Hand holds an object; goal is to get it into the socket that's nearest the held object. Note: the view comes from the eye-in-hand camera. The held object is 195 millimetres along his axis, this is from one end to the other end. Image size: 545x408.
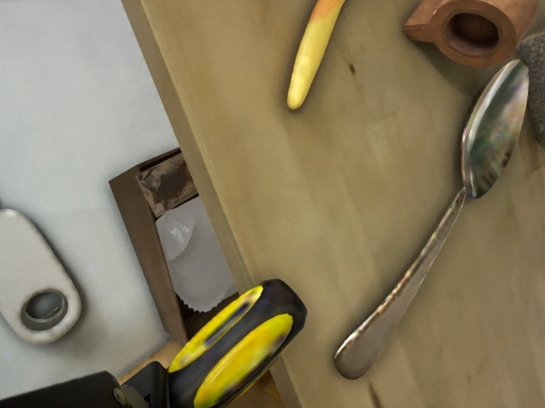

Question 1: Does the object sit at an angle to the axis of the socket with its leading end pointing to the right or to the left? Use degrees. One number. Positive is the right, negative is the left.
+11.6
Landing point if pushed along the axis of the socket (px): (461, 47)

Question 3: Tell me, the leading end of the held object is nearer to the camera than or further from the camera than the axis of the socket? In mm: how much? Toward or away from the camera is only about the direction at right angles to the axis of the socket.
Further, 10 mm

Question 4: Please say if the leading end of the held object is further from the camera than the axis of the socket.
Yes

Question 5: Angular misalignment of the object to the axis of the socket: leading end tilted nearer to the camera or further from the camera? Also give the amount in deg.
Further, 1.6 degrees
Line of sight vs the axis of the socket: 43.8 degrees
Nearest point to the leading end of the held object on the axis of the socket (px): (296, 290)
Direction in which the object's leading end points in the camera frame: [0.75, -0.59, 0.29]
